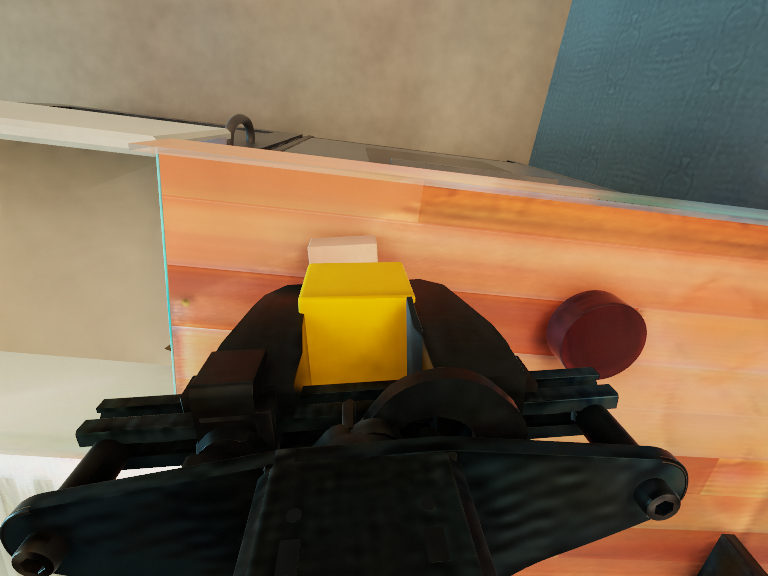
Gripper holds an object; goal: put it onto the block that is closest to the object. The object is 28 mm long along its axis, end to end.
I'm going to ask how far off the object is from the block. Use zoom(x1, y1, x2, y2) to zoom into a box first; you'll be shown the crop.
zoom(220, 130, 490, 400)
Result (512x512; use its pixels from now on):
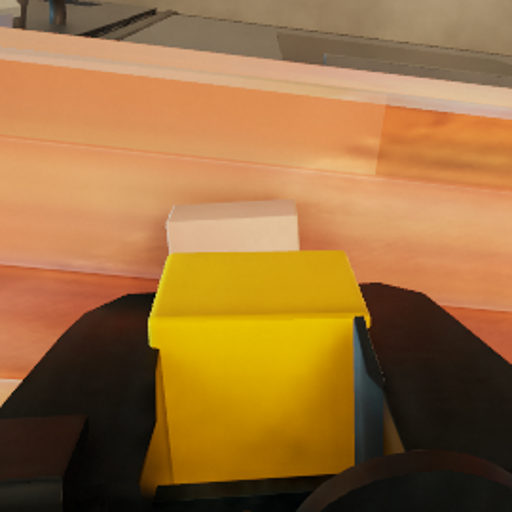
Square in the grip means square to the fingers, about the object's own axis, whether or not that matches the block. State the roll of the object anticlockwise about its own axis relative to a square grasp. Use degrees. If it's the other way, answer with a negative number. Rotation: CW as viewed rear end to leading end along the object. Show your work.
Across its leading end, its midline runs from (172, 333) to (344, 329)
Square in the fingers, that would run from (172, 336) to (344, 326)
So it's rolled about 2° clockwise
Answer: -2
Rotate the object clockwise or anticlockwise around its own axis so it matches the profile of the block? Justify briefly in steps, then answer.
Across its leading end, its midline runs from (172, 333) to (344, 329)
Matched to the block, that would run from (172, 337) to (344, 325)
So it's rolled about 3° clockwise
Answer: anticlockwise
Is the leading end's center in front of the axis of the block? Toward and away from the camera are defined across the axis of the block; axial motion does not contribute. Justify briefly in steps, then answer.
Leading end at (258, 331), block at (236, 280)
Gap along the axis ≈ 45.4 mm
Pushed straight on, it lands at (259, 244)
Its miss has a component of 37.4 px toward the viewer
Scale that way ≈ 4.3 px/mm
Offset = 37.4 / 4.3 = 8.7 mm
Answer: yes
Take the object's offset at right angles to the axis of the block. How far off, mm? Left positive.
-4.7 mm
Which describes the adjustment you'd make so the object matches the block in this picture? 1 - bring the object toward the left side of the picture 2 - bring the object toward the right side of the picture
1
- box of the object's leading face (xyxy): [167, 248, 346, 409]
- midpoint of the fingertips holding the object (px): (260, 363)
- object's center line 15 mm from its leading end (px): (260, 371)
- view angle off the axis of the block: 21°
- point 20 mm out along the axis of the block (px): (233, 316)
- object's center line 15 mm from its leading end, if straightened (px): (258, 373)
